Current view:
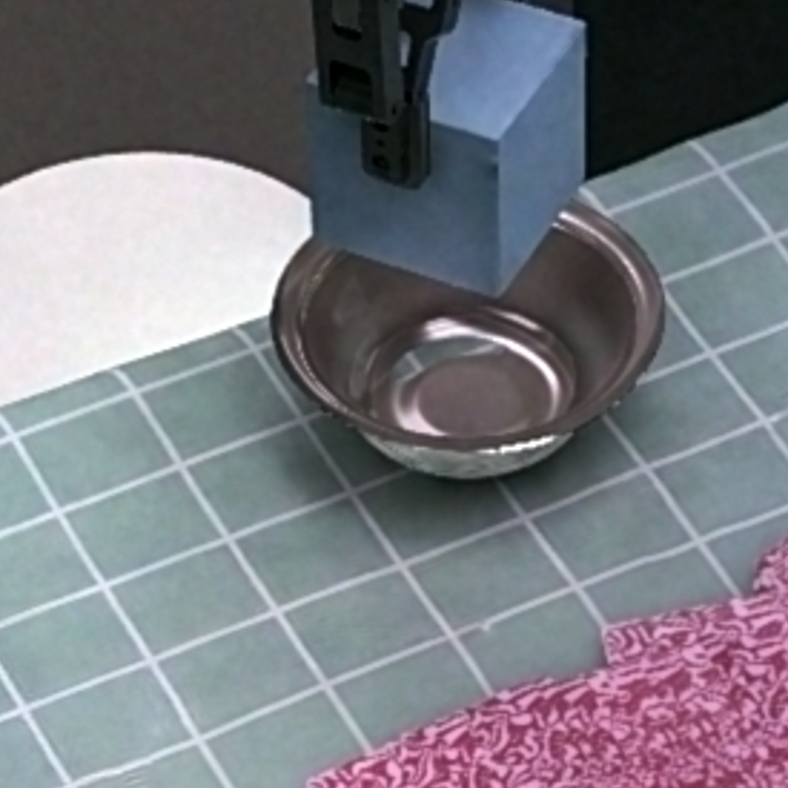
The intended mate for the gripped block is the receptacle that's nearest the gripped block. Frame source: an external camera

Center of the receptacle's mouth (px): (466, 312)
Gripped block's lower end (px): (448, 210)
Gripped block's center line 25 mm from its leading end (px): (448, 153)
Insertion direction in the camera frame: [0.10, 0.68, 0.72]
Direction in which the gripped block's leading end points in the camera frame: [0.08, 0.72, 0.69]
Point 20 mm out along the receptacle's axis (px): (466, 270)
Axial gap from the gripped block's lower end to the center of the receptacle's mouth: 47.7 mm
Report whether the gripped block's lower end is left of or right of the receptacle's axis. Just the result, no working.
Left
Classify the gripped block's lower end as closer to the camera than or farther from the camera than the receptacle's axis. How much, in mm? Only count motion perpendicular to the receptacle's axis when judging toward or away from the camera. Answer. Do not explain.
1.1 mm farther
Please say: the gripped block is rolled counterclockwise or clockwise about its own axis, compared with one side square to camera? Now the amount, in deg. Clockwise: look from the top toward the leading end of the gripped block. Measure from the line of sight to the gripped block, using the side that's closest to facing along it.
27° clockwise
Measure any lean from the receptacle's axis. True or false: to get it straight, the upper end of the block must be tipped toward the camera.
True
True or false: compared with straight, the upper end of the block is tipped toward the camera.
False
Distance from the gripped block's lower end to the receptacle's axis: 5.6 mm
